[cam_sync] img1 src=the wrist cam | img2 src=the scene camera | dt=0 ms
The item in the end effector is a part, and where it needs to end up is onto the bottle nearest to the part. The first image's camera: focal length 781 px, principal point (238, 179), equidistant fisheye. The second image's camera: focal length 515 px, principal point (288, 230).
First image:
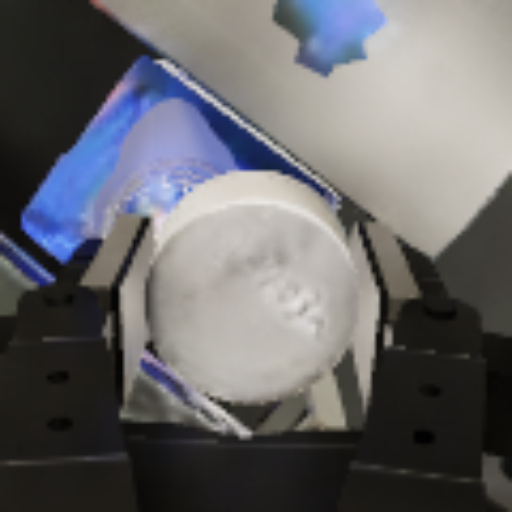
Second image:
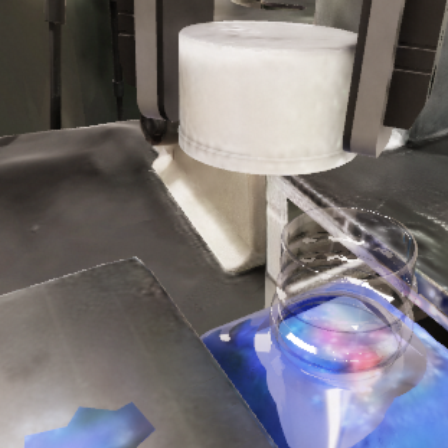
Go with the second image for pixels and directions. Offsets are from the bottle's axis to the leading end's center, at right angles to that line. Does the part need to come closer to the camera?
Yes.
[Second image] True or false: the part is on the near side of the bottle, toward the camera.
False
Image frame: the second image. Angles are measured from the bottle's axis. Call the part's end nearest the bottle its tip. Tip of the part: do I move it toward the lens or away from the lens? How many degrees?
Away from the lens, 5°
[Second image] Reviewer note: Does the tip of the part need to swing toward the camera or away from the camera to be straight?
The tip needs to swing 5° away from the camera.
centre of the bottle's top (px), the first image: (168, 252)
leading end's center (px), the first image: (252, 267)
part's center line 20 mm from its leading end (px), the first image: (252, 301)
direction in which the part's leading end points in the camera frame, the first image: [0.02, -0.20, 0.98]
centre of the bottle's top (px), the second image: (348, 238)
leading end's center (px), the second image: (269, 141)
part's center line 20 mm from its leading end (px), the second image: (273, 50)
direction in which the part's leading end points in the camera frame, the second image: [-0.05, 0.88, 0.48]
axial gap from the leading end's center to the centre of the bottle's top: 23.4 mm
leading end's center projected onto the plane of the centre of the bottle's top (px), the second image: (268, 226)
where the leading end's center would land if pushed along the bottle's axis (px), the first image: (253, 244)
